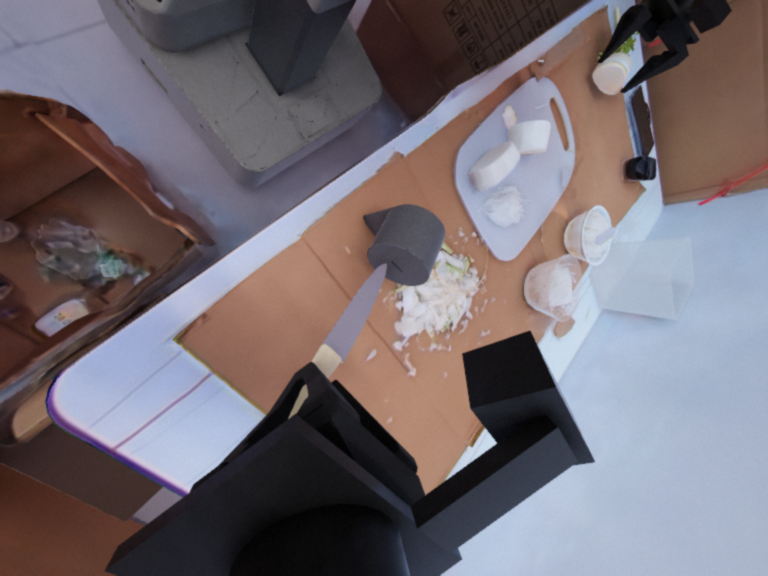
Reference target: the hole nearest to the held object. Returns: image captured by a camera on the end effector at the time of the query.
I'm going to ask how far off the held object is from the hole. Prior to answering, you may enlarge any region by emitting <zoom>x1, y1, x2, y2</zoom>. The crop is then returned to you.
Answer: <zoom>340, 220, 440, 320</zoom>
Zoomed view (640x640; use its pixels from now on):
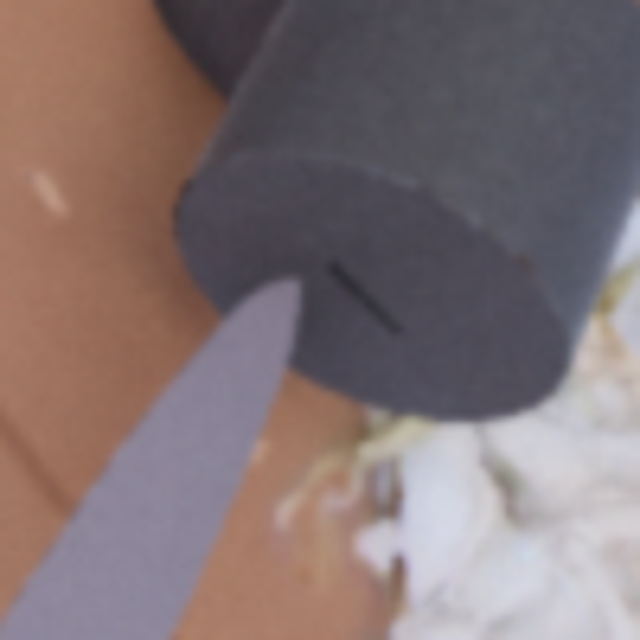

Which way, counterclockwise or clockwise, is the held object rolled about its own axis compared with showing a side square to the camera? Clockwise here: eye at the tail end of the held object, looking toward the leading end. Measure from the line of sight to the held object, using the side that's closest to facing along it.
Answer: clockwise

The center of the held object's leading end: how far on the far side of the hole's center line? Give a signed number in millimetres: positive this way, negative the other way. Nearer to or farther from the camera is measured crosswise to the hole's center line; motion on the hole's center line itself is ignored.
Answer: -2

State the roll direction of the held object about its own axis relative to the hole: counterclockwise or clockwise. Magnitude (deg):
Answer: Unclear from this view: somewhere between 9° clockwise and 19° counterclockwise. A closer look or another angle would help.

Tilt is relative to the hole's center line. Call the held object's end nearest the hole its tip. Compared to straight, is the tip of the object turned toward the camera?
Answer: No

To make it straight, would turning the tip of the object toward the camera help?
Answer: Yes

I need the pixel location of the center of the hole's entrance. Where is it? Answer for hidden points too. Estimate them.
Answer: (366, 299)

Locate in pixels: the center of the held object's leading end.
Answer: (296, 281)

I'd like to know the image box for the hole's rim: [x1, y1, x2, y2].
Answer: [326, 264, 405, 334]

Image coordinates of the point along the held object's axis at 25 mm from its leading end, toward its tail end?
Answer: (227, 394)

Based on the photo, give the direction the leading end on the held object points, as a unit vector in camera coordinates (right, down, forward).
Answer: [0.39, -0.69, 0.62]

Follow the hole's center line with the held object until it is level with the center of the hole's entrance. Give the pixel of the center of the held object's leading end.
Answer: (305, 263)

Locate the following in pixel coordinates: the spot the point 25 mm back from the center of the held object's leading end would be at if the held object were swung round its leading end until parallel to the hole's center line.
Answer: (227, 417)
